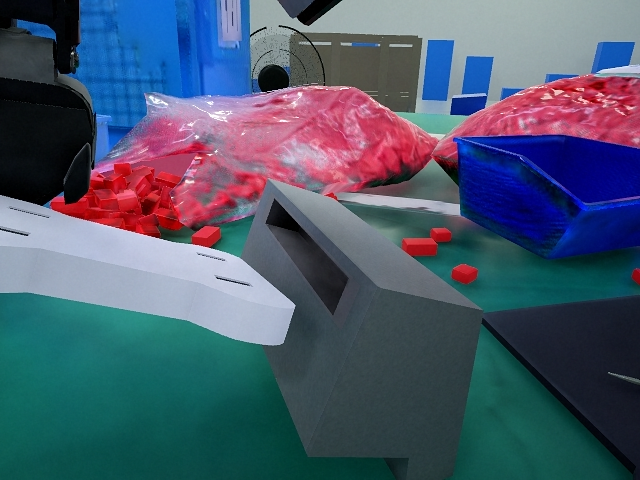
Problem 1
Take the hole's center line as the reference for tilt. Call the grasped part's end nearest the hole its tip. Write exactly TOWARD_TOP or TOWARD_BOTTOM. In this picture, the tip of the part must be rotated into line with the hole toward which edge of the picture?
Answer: TOWARD_TOP
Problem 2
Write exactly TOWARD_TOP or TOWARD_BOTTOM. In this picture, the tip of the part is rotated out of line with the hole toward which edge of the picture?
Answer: TOWARD_BOTTOM
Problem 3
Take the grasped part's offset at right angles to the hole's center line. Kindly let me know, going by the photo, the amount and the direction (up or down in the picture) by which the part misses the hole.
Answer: Down, 17 mm
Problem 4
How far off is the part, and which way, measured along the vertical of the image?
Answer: 17 mm toward the bottom
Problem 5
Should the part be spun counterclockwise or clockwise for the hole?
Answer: Clockwise
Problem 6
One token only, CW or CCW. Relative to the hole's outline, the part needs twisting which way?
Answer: CW
